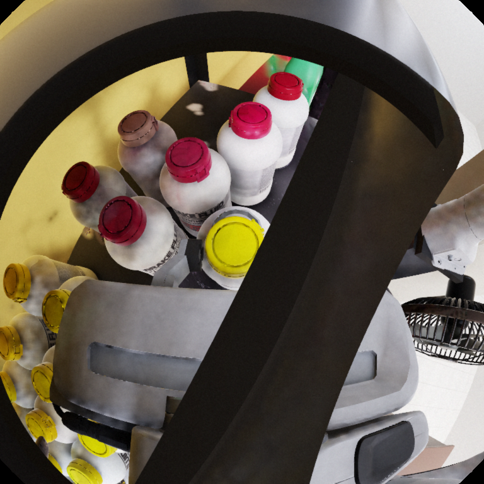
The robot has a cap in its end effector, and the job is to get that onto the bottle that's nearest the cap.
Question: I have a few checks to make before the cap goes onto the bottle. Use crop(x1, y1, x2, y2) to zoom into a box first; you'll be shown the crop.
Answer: crop(190, 190, 310, 310)
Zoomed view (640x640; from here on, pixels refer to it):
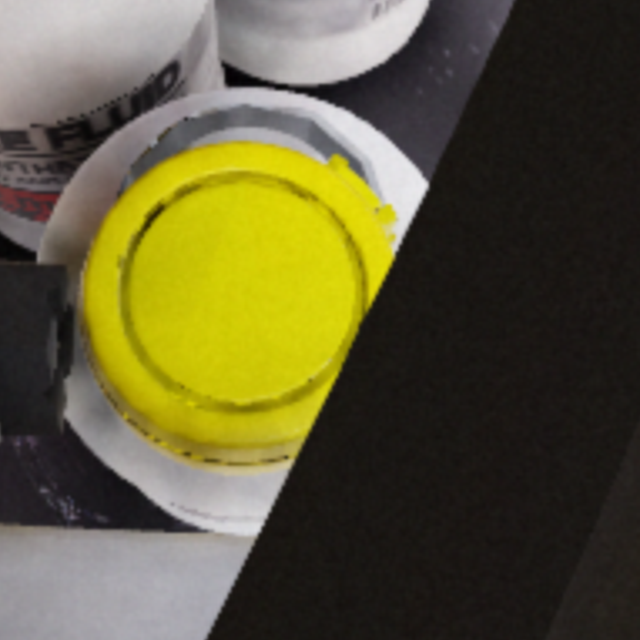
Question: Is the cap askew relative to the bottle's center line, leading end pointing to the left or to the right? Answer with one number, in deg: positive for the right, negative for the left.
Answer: -1
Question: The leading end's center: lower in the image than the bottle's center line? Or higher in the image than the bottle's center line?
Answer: lower
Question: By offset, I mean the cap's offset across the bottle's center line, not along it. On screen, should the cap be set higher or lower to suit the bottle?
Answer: higher
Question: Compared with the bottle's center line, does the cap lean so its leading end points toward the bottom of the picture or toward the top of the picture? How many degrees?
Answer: 0 deg
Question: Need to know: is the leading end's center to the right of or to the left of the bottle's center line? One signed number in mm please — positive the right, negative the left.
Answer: -0.1
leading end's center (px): (247, 313)
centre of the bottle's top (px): (248, 227)
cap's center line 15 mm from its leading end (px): (247, 287)
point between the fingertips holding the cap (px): (242, 293)
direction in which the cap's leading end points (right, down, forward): [-0.03, 0.24, 0.97]
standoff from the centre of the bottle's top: 1.6 mm
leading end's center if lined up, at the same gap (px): (248, 224)
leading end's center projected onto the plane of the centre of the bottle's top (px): (247, 315)
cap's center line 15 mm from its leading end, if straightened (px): (246, 287)
